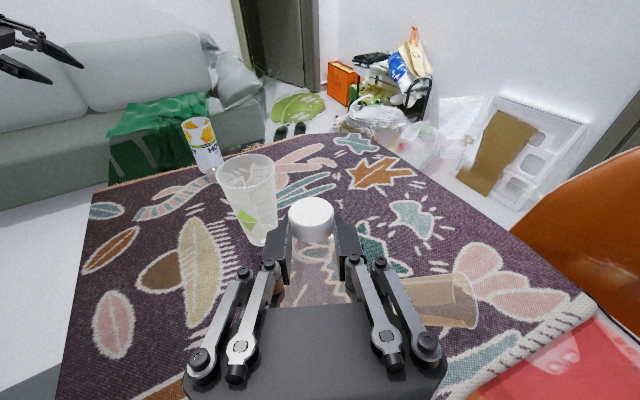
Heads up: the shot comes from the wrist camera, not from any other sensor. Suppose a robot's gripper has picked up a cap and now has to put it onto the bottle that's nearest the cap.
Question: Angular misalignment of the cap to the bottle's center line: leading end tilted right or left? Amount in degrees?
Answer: 0°

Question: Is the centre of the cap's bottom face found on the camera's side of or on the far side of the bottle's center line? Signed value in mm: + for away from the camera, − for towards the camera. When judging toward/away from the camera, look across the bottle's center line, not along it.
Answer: 0

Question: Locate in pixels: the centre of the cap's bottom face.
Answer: [312, 226]

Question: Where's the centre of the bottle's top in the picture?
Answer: [312, 242]

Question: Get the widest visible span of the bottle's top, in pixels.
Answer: 47

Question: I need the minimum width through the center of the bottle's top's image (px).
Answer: 37

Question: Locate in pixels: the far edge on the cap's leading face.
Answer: [311, 211]

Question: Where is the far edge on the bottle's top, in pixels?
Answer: [311, 224]

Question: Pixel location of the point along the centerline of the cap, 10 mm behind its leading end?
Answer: [311, 216]

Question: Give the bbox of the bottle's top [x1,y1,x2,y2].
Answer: [289, 224, 336, 262]

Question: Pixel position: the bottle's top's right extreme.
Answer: [336, 240]

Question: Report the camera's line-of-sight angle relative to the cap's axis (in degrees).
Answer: 44

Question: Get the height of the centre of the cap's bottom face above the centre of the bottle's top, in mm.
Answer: 20

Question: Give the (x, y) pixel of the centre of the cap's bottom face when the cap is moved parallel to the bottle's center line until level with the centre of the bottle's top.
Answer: [313, 242]

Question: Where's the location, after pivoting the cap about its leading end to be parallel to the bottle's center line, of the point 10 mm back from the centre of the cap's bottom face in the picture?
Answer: [311, 216]
